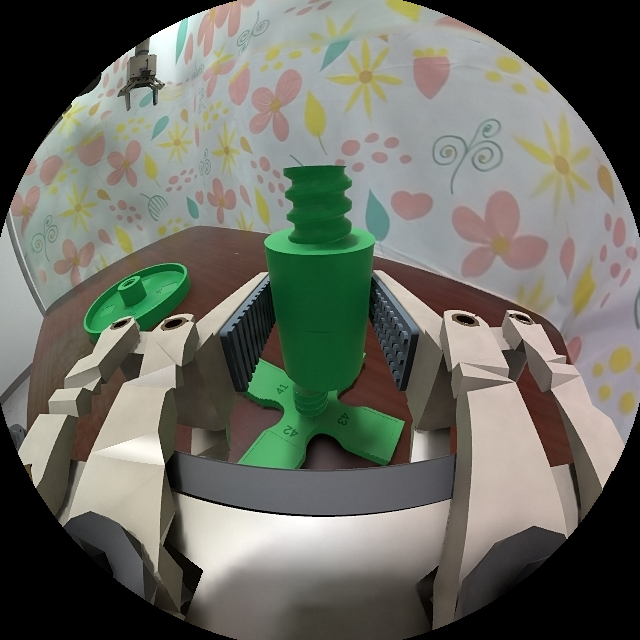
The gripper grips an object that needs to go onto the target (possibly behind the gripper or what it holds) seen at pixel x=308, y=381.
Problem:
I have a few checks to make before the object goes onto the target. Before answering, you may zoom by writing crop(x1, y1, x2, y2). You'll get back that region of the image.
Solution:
crop(190, 180, 460, 450)
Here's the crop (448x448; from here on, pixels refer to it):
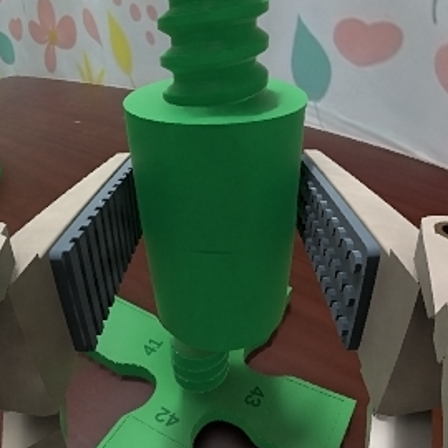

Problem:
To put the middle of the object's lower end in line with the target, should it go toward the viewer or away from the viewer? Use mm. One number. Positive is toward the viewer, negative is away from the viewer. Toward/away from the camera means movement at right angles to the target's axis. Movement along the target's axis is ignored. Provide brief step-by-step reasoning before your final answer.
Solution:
Bottom at (221, 299), target at (197, 335)
Gap along the axis ≈ 22.9 mm
Pushed straight on, it lands at (221, 339)
Its miss has a component of 5.8 px toward the viewer
Scale that way ≈ 2.14 px/mm
Offset = 5.8 / 2.14 = 2.7 mm
Final answer: -2.7

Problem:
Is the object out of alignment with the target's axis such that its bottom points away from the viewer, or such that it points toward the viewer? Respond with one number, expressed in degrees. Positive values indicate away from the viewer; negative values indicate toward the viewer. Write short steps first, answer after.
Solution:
If it were straight, the object would be seen about 42° from end-on
It's seen about 43° from end-on
Its top leans 43 - 42 = 1° away from the viewer, so its bottom points toward the viewer
Final answer: -1

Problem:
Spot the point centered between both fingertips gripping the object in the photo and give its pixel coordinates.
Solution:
(218, 187)

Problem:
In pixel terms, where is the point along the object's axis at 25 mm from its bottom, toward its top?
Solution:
(219, 238)

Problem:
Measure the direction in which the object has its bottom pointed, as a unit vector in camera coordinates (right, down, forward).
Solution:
[0.03, 0.80, 0.60]

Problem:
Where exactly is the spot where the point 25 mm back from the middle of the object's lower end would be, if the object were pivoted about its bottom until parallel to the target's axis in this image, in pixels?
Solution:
(220, 240)

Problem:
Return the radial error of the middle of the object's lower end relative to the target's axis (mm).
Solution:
9.3
